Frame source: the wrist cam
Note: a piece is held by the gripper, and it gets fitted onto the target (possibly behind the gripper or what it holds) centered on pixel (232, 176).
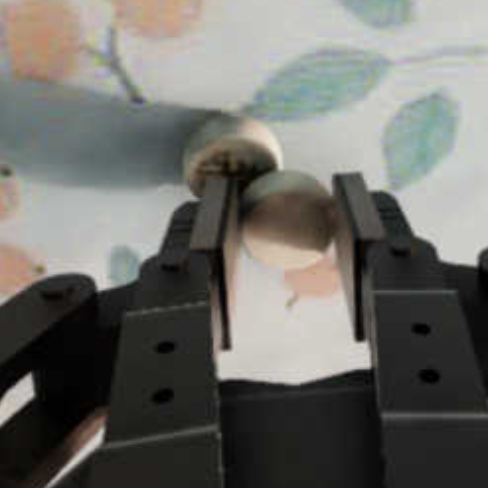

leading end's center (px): [285, 208]
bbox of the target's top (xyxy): [184, 136, 280, 212]
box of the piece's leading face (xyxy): [238, 167, 332, 246]
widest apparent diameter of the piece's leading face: 94 px
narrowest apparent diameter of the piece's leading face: 78 px
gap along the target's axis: 2.1 mm
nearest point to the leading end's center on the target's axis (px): [232, 181]
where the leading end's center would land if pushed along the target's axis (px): [285, 202]
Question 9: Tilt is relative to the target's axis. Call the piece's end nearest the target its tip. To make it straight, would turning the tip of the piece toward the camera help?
Yes
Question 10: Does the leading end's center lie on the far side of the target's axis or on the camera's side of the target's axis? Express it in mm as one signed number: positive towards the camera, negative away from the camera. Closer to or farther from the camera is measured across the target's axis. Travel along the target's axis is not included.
-8.6
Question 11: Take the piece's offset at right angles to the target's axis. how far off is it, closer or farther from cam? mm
farther, 8.6 mm
